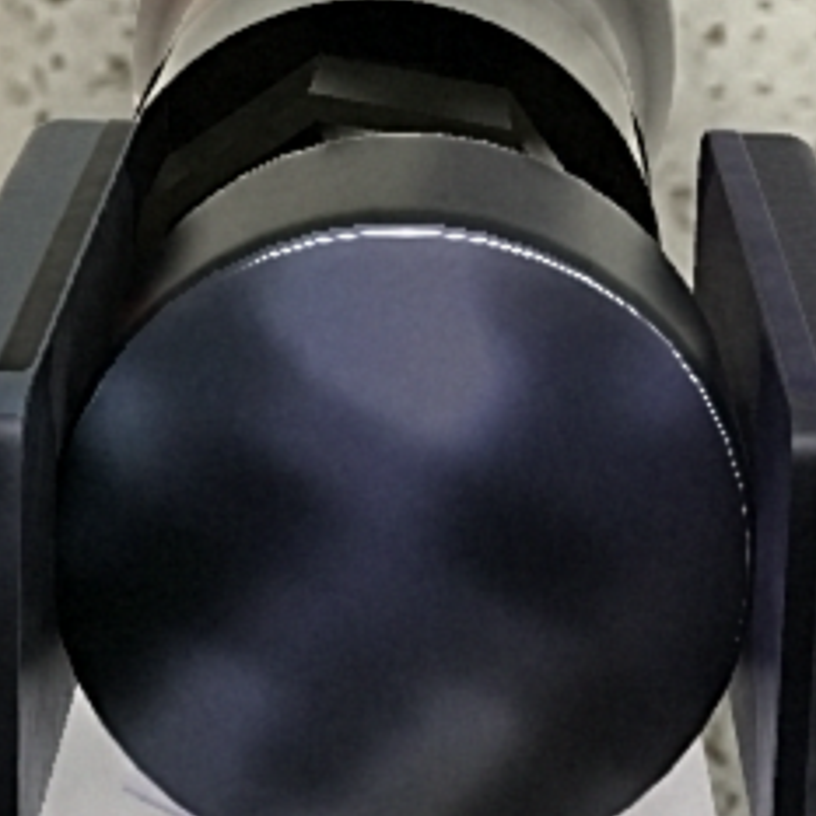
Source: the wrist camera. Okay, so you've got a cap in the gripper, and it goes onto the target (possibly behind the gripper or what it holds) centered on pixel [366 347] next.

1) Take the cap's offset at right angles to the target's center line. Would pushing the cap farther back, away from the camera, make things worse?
Yes
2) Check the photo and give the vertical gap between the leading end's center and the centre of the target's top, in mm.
2.9 mm
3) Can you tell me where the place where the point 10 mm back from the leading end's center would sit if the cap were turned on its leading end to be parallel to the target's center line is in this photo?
[404, 523]
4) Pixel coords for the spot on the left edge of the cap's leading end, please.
[89, 405]
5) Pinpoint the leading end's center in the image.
[410, 436]
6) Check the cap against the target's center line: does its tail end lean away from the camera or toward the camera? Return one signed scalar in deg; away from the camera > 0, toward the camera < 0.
3.7
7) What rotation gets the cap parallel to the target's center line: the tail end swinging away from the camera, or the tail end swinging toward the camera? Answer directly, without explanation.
Toward
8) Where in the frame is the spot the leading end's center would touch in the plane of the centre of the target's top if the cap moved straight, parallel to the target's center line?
[411, 414]
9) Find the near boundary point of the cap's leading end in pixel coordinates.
[441, 127]
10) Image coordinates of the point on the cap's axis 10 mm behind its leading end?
[403, 536]
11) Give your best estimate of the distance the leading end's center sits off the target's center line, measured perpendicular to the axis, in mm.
4.2 mm
